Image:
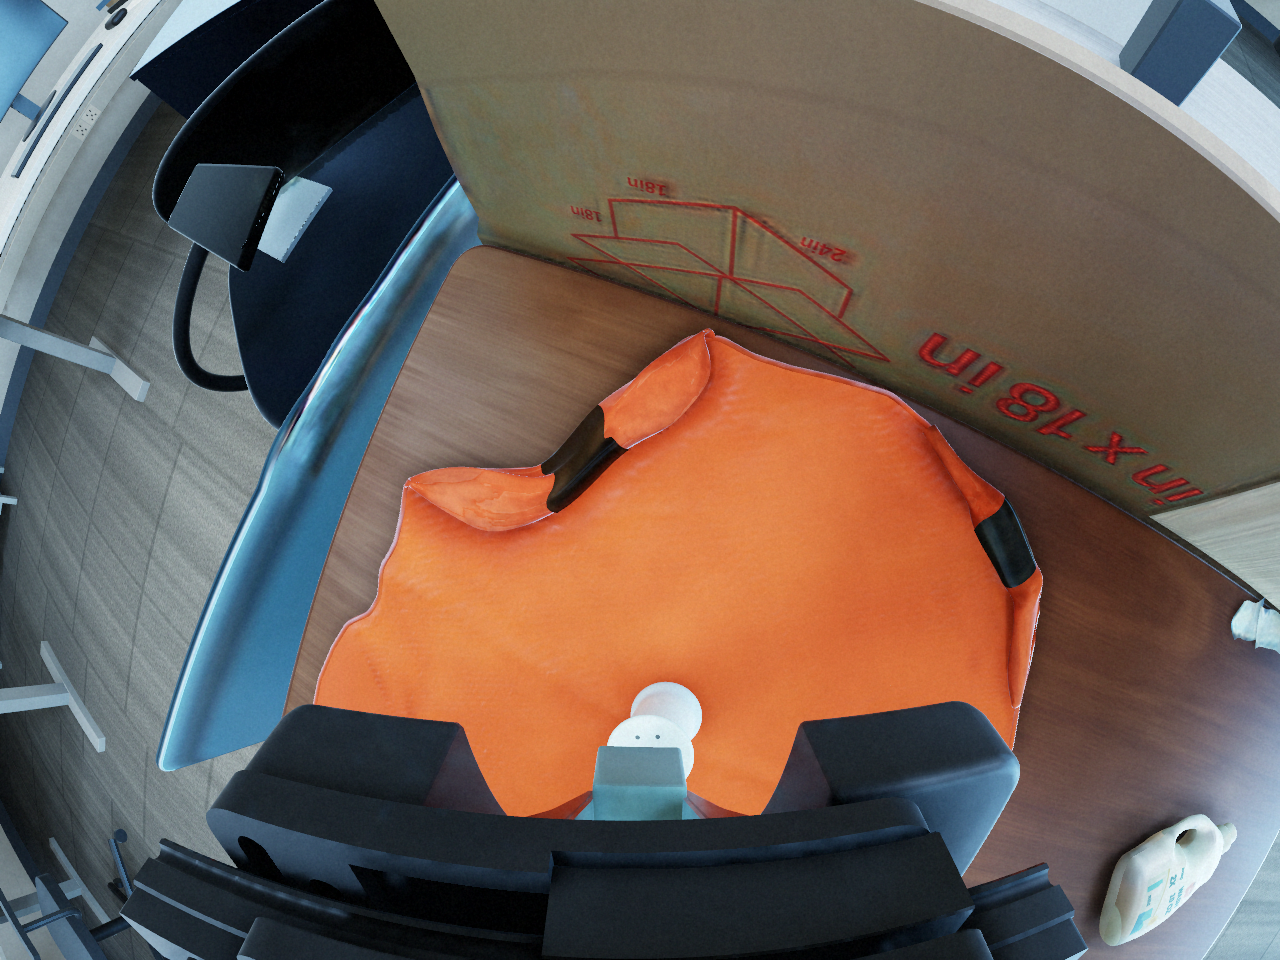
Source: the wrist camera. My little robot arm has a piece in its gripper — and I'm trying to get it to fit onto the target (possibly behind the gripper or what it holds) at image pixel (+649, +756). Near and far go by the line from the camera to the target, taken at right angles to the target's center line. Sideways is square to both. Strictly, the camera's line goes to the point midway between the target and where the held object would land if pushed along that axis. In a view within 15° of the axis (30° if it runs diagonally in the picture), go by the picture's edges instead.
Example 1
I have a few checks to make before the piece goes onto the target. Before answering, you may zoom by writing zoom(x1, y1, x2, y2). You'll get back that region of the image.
zoom(550, 690, 730, 870)
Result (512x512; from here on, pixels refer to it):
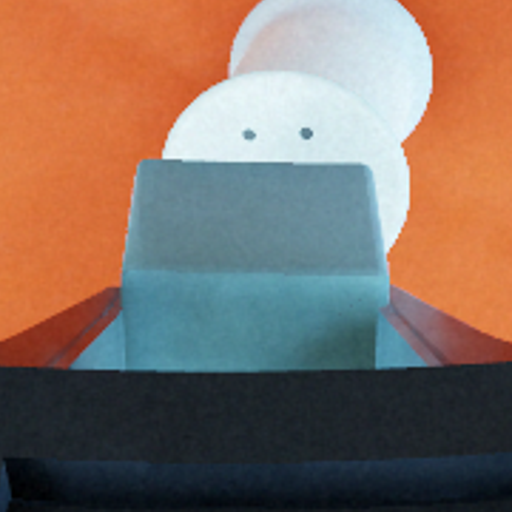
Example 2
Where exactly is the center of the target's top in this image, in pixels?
[282, 188]
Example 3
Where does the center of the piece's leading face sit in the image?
[252, 251]
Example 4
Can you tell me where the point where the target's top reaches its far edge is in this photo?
[239, 290]
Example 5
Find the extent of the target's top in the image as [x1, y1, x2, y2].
[159, 72, 408, 299]
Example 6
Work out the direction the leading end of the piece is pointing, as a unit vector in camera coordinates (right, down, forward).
[0.00, -0.02, 1.00]
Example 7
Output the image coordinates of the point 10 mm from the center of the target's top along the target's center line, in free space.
[269, 220]
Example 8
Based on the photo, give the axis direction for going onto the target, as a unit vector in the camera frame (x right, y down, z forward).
[0.16, 0.13, 0.98]
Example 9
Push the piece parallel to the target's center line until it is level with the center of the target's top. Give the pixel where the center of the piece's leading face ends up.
[280, 185]
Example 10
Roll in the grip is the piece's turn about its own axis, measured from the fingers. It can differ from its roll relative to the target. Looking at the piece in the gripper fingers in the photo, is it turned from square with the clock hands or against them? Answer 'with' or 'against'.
with
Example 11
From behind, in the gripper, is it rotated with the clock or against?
with
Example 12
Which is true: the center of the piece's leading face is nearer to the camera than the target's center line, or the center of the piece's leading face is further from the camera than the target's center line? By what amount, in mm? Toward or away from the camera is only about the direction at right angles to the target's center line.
0.3 mm nearer
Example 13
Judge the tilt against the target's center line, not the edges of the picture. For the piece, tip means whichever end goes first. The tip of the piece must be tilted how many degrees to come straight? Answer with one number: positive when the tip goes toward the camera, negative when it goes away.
-5°
